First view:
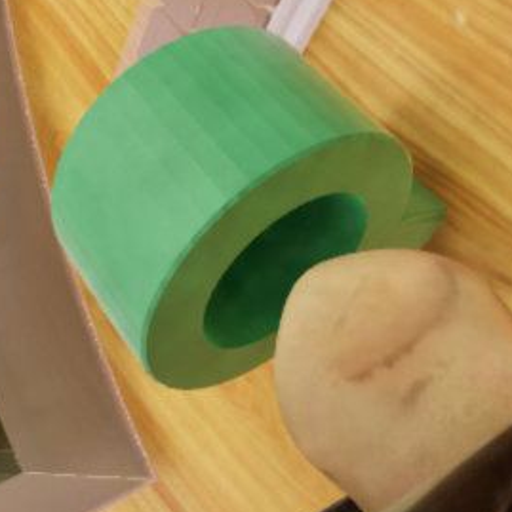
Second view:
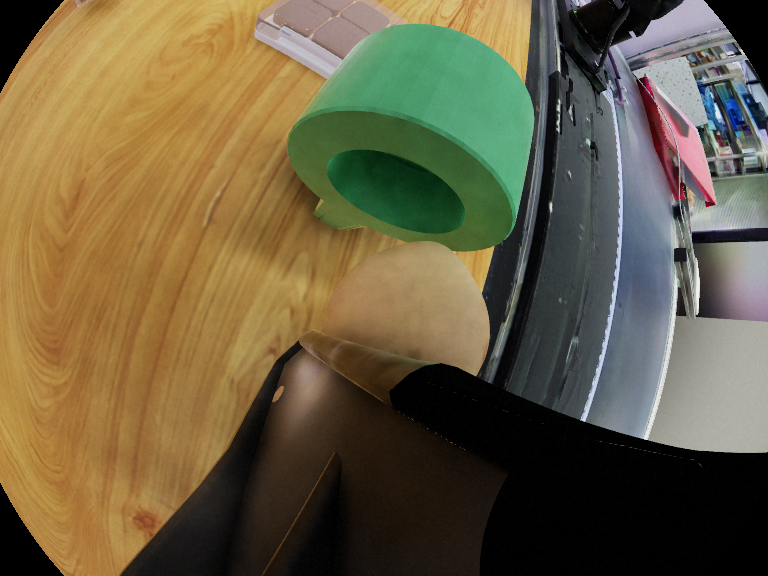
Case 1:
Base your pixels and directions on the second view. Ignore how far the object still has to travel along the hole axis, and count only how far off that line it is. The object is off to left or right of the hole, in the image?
Right

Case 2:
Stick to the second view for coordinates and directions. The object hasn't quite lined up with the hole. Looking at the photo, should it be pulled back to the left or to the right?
It should be pulled back to the left.

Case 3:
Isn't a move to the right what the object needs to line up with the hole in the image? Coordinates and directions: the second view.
No

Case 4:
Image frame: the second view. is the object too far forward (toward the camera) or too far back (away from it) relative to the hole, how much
too far forward, 2.9 mm

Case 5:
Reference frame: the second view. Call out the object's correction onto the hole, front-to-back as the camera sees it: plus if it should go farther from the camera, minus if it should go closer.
+2.9 mm
